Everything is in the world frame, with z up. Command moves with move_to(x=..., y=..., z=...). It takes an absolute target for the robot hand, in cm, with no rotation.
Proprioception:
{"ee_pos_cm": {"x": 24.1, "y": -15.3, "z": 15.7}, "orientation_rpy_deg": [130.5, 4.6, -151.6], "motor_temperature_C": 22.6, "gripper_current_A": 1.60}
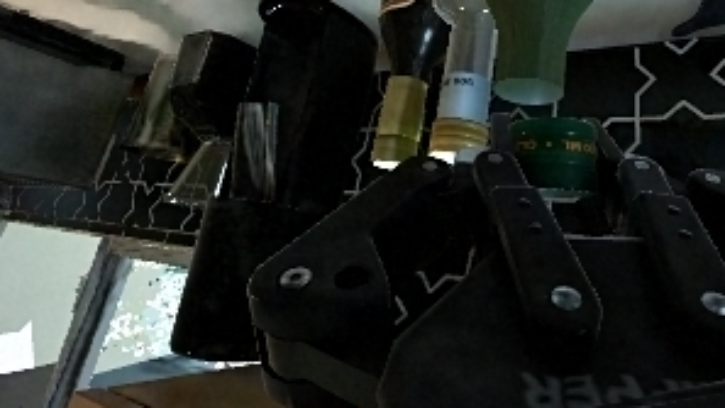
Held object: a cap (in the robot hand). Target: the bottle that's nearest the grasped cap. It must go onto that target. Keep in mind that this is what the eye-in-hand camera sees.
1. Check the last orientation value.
[130.5, 4.6, -151.6]
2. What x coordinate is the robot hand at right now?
24.1 cm
